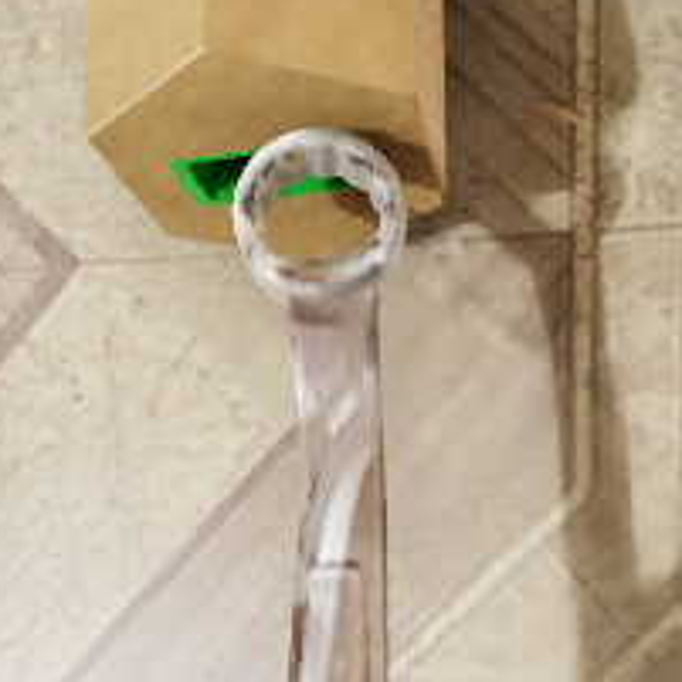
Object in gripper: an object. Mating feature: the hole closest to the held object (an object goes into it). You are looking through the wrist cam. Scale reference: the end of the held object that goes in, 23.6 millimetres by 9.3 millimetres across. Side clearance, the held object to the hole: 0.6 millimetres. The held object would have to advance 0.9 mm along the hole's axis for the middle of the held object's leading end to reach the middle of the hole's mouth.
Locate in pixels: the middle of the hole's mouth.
[275, 173]

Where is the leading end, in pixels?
[321, 140]

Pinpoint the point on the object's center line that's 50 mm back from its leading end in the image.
[323, 493]

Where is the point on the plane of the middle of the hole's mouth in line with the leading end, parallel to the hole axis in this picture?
[321, 135]

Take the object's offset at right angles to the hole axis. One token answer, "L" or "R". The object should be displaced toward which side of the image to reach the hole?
L

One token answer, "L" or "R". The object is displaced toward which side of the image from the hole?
R

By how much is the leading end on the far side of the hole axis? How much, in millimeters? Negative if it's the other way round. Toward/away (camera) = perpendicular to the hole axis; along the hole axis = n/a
-10

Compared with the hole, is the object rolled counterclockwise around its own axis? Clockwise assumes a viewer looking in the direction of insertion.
no

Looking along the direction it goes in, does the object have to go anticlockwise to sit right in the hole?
Yes

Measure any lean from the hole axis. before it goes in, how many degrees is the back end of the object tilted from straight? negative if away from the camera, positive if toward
-4°
